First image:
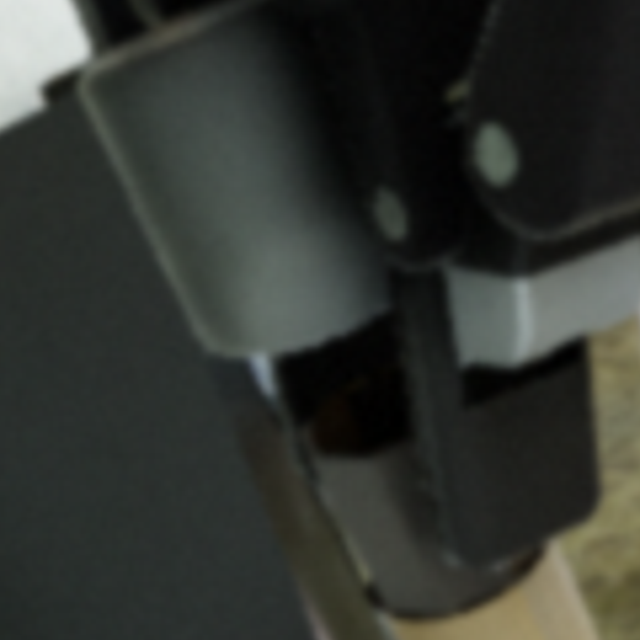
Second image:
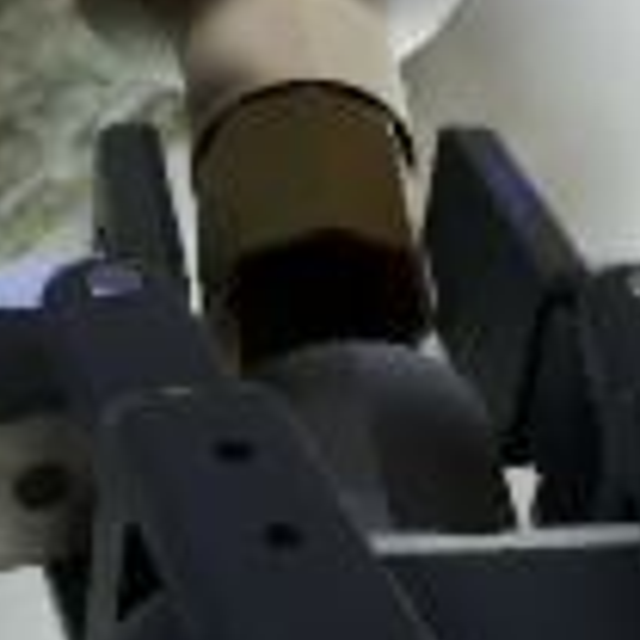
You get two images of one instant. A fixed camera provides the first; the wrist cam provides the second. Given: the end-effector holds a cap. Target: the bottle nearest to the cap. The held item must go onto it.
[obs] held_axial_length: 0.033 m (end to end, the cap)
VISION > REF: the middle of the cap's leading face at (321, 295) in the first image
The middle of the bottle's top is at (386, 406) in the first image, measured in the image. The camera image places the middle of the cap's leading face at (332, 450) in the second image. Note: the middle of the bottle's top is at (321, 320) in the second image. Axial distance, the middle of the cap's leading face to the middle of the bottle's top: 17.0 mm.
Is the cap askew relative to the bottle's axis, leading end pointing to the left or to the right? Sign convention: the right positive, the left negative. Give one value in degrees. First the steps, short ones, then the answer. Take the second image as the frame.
Leading end at (332, 450)
10 mm back along its center line: (347, 526)
If it were straight, that would be at (340, 528)
The difference has a component of 7.0 px to the right
At about 10.7 px/mm, that's 7.0 / 10.7 = 0.7 mm
Its rear end leans asin(0.7 / 10) = 4° that way, so its leading end points to the left
Answer: -4
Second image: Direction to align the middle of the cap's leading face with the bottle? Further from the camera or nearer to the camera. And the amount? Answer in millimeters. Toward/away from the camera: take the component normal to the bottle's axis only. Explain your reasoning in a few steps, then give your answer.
The second image: leading end at (332, 450), bottle at (321, 320)
The first image: leading end at (321, 295), bottle at (386, 406)
Let g be the gap along the axis, d the offset away from the second image's camera, and s the offset to the right in the second image
s ≈ -0.3 mm
In the second image it looks 12.9 mm out along the axis: 0.68 g + 0.73 d = 12.9
In the first image it looks 15.4 mm out along the axis: 0.92 g - 0.23 d - 0.32 s = 15.4
Solving: g = 17.1 mm, d = 1.8 mm
Answer: nearer, 1.8 mm
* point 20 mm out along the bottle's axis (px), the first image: (321, 266)
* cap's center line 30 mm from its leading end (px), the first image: (218, 42)
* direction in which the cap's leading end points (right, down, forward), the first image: [0.37, 0.78, 0.51]
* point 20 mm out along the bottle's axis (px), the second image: (336, 461)
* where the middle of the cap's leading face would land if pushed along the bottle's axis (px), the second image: (319, 332)
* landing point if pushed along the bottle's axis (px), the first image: (376, 413)
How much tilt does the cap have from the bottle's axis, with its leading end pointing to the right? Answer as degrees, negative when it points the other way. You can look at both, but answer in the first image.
-3
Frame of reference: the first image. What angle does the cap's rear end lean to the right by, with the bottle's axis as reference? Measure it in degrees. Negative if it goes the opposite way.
+3
